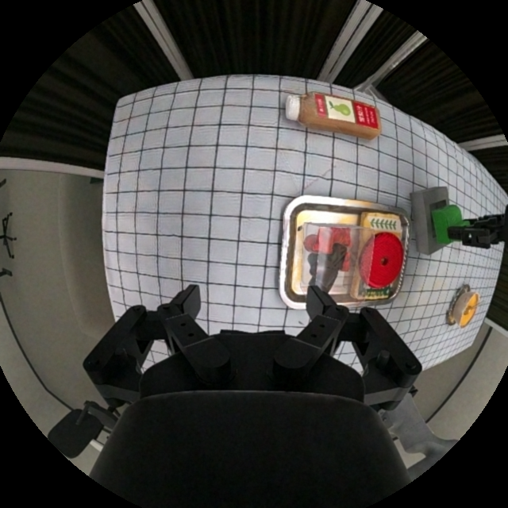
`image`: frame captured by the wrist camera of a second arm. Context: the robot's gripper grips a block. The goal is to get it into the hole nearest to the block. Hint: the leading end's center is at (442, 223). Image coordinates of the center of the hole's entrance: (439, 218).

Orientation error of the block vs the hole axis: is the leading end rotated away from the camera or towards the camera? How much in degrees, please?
away, 1 degree

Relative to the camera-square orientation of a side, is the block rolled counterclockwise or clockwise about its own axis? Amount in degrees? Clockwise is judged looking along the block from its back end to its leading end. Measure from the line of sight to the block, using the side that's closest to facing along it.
counterclockwise, 11 degrees

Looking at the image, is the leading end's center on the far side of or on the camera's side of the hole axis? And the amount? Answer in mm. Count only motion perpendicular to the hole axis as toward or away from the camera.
Can't tell exactly from this view: probably between 2.0 mm to the camera's side and 15.0 mm to the far side. I'd look again from closer, or from another side.

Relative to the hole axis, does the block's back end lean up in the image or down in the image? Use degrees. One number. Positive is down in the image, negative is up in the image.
-8
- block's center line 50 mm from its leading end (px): (461, 222)
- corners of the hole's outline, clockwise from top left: (429, 204), (445, 199), (448, 230), (432, 238)
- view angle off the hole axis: 55 degrees

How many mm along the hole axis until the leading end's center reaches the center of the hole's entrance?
Can't tell exactly from this far: about 0 to 36 mm. A closer look would help.
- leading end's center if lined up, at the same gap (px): (442, 218)
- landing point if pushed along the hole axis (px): (440, 223)
